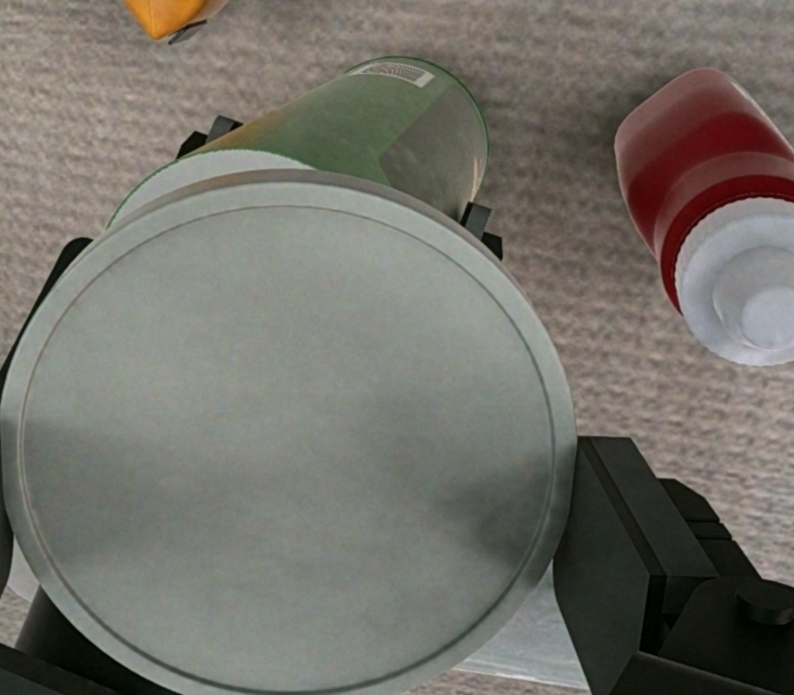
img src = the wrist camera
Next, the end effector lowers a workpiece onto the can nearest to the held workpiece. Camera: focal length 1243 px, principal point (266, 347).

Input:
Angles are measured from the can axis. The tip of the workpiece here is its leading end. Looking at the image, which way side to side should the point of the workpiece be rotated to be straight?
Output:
Right

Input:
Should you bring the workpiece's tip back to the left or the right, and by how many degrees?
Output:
The right, 11.6°

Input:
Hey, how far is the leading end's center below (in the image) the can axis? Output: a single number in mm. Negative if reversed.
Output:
-12.4
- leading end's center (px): (286, 441)
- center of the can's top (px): (244, 311)
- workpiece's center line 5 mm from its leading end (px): (285, 458)
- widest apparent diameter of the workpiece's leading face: 553 px
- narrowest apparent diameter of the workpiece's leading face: 508 px
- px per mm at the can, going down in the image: 4.7
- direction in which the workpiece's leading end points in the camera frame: [0.04, -0.33, 0.94]
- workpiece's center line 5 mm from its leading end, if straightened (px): (277, 457)
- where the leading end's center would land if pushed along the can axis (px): (391, 260)
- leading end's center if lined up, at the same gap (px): (70, 507)
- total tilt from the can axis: 11.6 degrees
